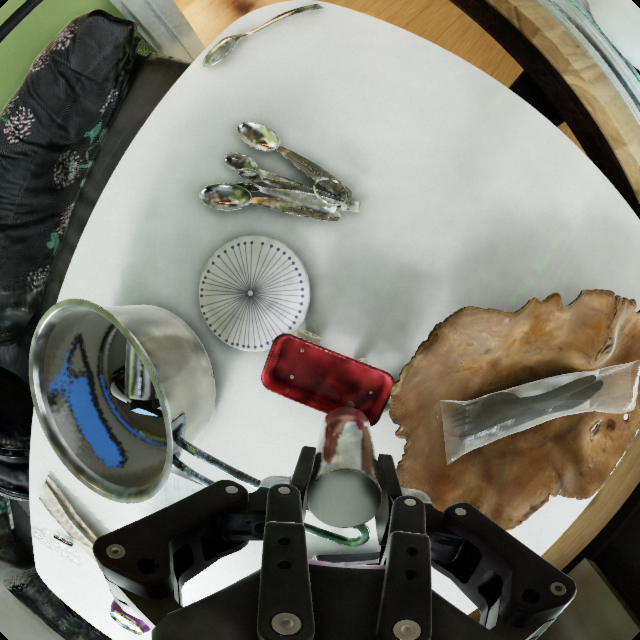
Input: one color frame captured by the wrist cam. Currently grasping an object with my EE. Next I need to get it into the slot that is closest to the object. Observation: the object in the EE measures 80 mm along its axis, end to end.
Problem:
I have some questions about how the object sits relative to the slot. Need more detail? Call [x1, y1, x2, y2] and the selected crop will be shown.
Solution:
[160, 270, 470, 580]
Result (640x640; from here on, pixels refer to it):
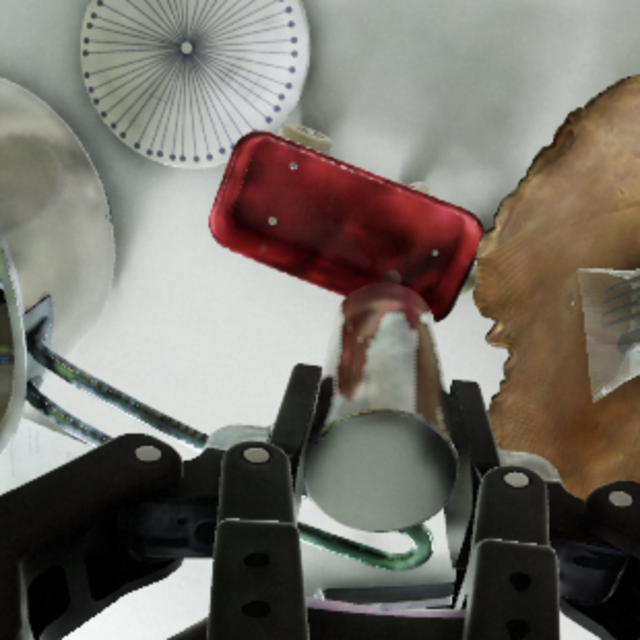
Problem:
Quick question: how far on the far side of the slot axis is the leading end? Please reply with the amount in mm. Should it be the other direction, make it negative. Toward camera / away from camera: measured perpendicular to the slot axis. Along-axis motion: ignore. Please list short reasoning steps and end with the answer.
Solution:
Leading end at (383, 329), slot at (344, 232)
Gap along the axis ≈ 37.7 mm
Pushed straight in, it lands at (384, 286)
Its miss has a component of 49.7 px to the far side
Scale that way ≈ 2.55 px/mm
Offset = 49.7 / 2.55 = 19.5 mm
=> 19.5
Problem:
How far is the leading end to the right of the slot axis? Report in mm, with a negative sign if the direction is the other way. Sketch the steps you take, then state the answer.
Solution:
Leading end at (383, 329), slot at (344, 232)
Gap along the axis ≈ 37.7 mm
Pushed straight in, it lands at (384, 286)
Its miss has a component of 44.9 px right
Scale that way ≈ 2.72 px/mm
Offset = 44.9 / 2.72 = 16.5 mm
=> 16.5
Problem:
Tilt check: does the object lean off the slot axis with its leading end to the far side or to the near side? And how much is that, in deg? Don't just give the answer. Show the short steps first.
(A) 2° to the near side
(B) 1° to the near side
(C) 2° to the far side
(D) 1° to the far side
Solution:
If it were straight, the object would be seen about 25° from end-on
It's seen about 23° from end-on
Its back end leans 25 - 23 = 2° to the near side, so its leading end points to the far side
=> C
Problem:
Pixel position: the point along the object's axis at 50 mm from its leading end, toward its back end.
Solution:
(382, 405)
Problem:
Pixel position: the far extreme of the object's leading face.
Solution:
(377, 373)
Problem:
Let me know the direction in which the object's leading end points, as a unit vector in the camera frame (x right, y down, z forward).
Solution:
[0.08, -0.04, 1.00]
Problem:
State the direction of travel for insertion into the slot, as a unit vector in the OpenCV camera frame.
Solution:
[0.09, -0.09, 0.99]
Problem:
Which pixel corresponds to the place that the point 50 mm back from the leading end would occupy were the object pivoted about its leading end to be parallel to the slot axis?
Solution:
(381, 414)
